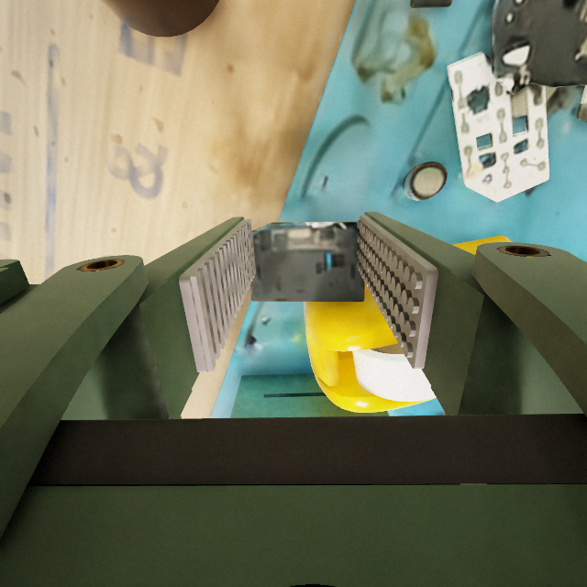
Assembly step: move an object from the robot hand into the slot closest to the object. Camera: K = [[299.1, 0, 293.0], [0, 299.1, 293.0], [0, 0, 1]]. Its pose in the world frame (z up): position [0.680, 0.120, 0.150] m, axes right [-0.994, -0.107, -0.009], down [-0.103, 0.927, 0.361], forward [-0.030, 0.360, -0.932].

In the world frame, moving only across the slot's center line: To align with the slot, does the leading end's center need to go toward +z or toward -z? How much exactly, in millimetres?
11.9 mm -z
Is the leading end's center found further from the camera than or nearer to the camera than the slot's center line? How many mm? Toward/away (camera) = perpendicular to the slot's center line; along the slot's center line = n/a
11.9 mm nearer
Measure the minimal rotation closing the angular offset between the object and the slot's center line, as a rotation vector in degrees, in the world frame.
[-6, -1, 0]
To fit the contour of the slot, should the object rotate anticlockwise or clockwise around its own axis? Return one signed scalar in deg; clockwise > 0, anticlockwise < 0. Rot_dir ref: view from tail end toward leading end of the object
-7
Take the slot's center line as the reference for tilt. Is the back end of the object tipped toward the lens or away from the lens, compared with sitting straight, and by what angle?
Away from the lens, 6°
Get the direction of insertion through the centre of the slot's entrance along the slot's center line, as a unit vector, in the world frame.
[-0.15, 0.99, 0.00]
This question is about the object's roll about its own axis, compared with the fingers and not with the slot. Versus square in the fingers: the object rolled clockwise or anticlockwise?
Clockwise
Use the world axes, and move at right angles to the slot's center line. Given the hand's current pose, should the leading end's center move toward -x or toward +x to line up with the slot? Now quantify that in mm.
0.1 mm -x
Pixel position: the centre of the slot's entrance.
(309, 394)
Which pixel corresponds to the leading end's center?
(306, 301)
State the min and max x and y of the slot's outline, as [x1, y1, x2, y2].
[263, 391, 355, 397]
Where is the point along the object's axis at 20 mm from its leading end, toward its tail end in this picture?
(304, 254)
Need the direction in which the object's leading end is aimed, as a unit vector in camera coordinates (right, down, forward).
[0.05, 0.96, 0.26]
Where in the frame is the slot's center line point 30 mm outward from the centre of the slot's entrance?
(307, 345)
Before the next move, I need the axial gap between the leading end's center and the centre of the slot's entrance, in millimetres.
58.7
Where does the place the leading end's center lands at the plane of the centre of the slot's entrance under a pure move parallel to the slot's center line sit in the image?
(309, 410)
